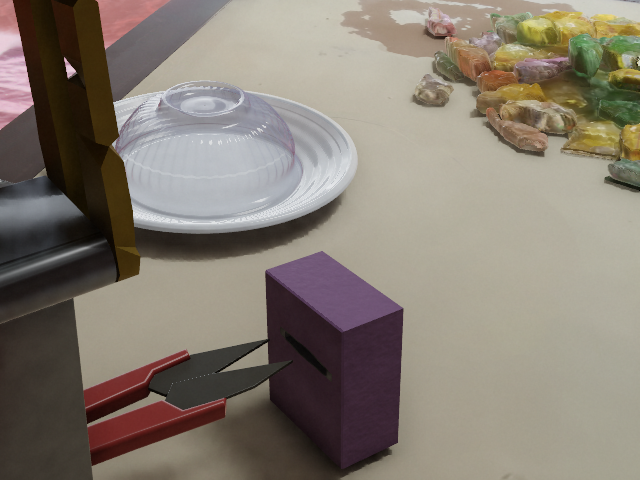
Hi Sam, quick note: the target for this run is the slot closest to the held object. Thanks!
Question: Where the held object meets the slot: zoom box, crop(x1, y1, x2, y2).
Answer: crop(70, 140, 410, 480)
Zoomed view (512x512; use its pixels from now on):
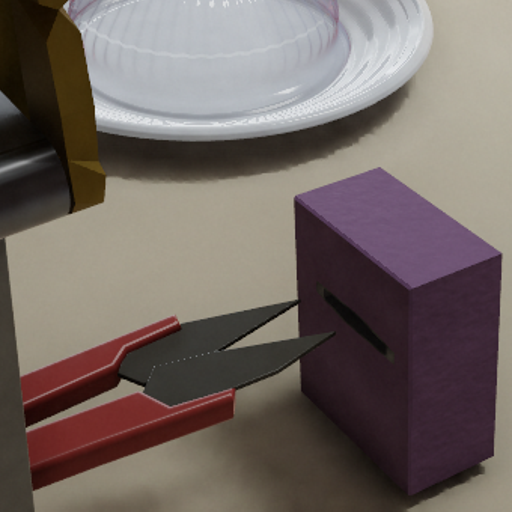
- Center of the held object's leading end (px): (318, 316)
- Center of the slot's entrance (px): (354, 320)
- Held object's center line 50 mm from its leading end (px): (56, 415)
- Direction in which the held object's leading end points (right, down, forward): [0.83, -0.27, 0.48]
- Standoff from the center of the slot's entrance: 8.1 mm
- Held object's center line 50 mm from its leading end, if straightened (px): (58, 417)
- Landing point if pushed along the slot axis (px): (355, 302)

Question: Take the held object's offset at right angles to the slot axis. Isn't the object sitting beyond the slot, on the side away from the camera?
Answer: No

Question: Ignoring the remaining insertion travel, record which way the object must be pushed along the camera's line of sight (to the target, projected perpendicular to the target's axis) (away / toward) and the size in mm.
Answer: Away, 3.4 mm
